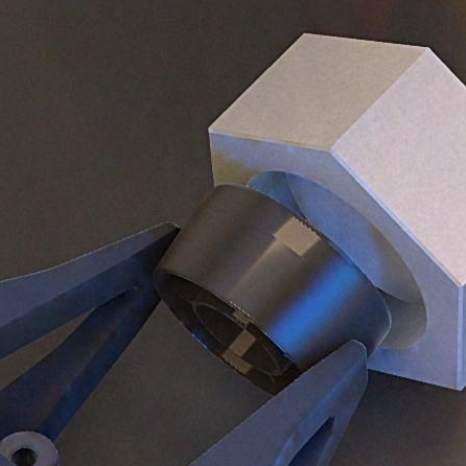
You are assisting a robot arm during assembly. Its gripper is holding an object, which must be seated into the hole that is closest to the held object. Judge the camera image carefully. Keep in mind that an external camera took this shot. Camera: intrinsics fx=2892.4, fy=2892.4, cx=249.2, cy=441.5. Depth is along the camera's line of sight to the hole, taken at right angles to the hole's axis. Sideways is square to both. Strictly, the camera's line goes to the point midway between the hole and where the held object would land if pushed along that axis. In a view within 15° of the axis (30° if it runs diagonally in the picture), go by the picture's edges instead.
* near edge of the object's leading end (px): [326, 234]
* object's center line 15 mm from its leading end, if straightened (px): [257, 304]
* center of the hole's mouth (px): [333, 261]
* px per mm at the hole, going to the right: 4.8

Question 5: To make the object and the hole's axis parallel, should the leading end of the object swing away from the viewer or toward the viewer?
away

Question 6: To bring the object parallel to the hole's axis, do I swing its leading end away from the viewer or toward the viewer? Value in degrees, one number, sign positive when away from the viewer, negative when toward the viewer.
10
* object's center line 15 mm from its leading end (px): [259, 311]
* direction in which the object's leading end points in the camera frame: [0.62, -0.76, 0.21]
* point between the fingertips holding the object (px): [268, 299]
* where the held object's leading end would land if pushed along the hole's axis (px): [319, 241]
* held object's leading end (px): [303, 257]
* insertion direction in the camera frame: [0.63, -0.67, 0.38]

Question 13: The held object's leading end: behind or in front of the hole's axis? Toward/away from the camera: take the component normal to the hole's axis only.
in front

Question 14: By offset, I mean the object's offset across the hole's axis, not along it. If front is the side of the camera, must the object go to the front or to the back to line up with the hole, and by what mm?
To the back, 2 mm.
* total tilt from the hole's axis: 11 degrees
